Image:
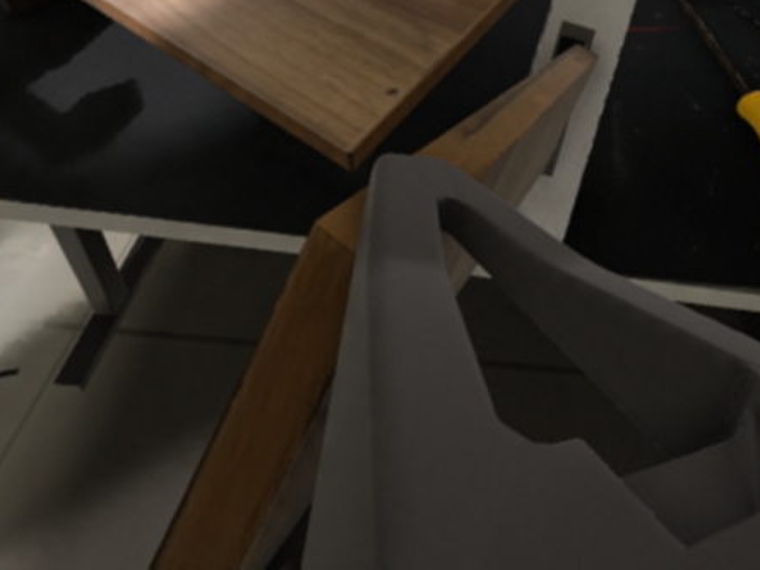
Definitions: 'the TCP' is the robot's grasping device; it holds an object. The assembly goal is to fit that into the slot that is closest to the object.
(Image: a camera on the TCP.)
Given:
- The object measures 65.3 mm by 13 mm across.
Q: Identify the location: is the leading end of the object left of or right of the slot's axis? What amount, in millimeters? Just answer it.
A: right, 2.0 mm

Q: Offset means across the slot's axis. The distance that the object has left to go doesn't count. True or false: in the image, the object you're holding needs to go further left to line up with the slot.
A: True

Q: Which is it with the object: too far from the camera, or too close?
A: Too far from the camera, 1.4 mm.

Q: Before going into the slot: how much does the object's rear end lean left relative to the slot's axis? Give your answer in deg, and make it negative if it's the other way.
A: 10.9

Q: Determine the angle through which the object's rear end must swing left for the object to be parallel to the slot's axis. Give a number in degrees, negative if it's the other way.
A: -10.9

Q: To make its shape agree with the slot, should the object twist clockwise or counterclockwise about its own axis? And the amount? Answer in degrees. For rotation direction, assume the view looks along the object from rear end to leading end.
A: counterclockwise, 9.3°

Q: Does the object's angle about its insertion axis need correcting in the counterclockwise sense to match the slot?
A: Yes.

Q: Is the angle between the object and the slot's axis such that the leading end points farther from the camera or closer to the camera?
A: farther
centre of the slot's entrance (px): (557, 99)
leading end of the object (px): (560, 107)
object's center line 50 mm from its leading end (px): (534, 135)
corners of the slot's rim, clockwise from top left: (561, 34), (588, 43), (552, 163), (526, 154)
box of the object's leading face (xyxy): [521, 43, 600, 171]
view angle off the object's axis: 18.2°
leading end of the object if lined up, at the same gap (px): (556, 103)
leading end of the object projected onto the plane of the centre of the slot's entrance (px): (560, 102)
